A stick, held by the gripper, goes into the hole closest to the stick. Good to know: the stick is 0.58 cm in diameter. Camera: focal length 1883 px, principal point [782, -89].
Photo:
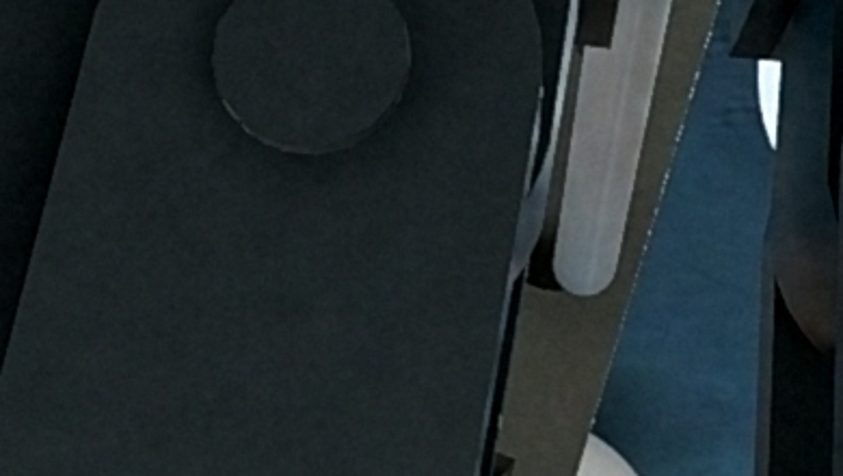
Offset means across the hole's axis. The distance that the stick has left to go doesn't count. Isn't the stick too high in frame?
No
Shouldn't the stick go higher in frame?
Yes
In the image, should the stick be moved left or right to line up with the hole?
Left
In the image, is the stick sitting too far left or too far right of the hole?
Right
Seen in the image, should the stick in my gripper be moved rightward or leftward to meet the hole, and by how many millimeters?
Leftward, 1.4 mm
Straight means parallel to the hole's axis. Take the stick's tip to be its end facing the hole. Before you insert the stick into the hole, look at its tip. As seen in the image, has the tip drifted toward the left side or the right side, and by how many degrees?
The right side, 13 degrees
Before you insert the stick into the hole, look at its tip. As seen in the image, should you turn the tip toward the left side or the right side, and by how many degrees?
The left side, 13 degrees
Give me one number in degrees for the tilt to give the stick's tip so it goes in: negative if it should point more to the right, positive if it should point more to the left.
+13°
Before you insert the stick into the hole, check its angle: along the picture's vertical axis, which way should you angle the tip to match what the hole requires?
Down
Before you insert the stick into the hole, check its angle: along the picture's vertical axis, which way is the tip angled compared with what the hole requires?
Up
